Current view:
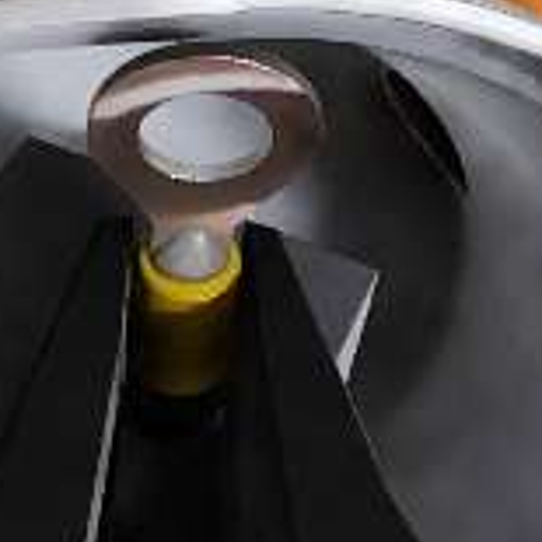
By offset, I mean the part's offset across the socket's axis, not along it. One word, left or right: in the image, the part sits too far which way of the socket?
right
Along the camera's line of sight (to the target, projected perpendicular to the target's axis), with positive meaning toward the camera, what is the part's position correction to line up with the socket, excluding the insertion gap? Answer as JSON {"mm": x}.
{"mm": -1.9}
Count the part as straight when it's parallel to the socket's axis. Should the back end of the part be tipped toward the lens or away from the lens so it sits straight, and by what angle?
Away from the lens, 6°
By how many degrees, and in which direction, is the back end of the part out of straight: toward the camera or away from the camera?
6°, toward the camera
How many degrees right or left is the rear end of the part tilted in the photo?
4° right.
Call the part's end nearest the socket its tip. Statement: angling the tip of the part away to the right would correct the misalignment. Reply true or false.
true
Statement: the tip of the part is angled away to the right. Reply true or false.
false
